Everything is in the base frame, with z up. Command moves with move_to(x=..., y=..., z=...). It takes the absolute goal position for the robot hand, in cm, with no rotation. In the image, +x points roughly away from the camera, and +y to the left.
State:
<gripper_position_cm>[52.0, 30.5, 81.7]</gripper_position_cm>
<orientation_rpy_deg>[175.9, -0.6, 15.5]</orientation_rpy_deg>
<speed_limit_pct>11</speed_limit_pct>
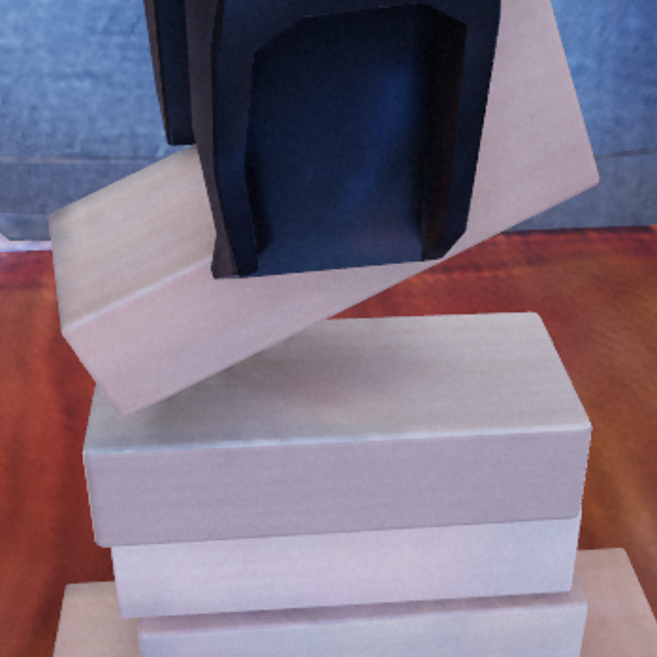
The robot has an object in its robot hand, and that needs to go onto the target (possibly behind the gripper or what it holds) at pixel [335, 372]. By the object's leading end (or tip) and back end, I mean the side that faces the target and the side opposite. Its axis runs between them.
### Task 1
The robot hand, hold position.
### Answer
move_to(x=52.0, y=30.5, z=81.7)
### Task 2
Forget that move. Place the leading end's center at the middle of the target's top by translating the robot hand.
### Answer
move_to(x=51.9, y=30.5, z=79.9)
